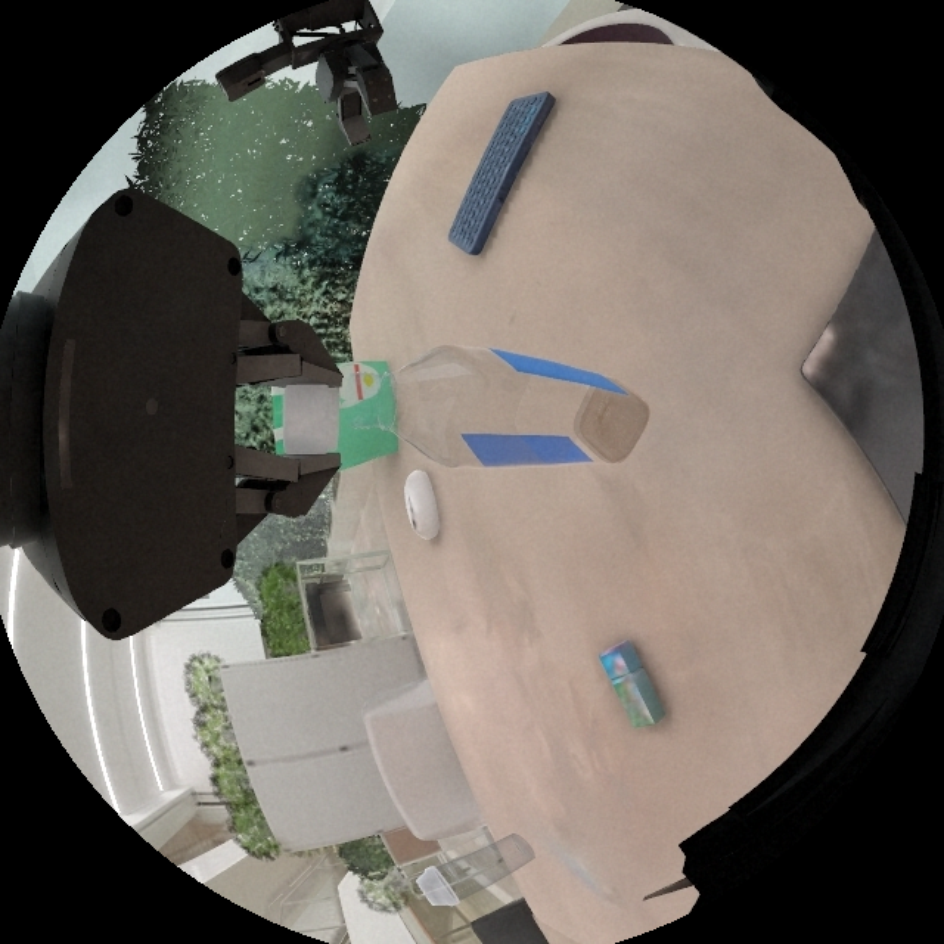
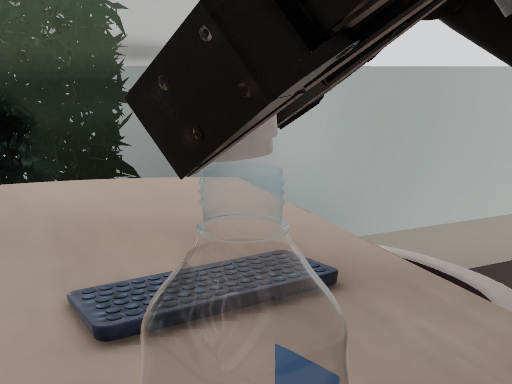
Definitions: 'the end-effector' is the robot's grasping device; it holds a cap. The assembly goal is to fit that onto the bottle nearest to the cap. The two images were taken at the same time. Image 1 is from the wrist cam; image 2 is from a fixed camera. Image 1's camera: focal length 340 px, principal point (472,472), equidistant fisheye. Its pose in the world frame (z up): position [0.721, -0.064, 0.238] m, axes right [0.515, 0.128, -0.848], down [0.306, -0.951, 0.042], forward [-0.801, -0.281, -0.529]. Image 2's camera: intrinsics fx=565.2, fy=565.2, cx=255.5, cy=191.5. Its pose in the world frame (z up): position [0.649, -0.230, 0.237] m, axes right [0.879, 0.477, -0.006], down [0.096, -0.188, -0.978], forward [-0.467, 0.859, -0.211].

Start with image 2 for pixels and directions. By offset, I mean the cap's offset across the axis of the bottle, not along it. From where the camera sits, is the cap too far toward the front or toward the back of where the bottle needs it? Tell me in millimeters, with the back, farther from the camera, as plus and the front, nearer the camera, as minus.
-7.5 mm
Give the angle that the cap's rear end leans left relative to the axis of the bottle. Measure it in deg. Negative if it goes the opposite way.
3
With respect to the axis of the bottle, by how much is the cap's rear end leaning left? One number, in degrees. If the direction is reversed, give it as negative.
3
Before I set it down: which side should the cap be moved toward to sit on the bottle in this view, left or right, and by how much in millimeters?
Right, 5.6 millimeters
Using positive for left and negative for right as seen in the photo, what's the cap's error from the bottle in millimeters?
+5.6 mm
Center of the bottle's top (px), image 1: (353,400)
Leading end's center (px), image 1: (336,419)
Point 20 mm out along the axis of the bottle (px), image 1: (311,399)
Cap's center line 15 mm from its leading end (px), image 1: (304,419)
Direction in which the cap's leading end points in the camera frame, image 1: [0.88, -0.03, 0.48]
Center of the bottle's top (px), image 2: (242,176)
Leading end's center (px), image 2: (223,155)
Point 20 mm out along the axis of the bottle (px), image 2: (241,111)
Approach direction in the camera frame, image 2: [0.01, 0.98, 0.21]
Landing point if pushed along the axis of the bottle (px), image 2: (223,181)
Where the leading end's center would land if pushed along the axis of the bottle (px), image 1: (352,419)
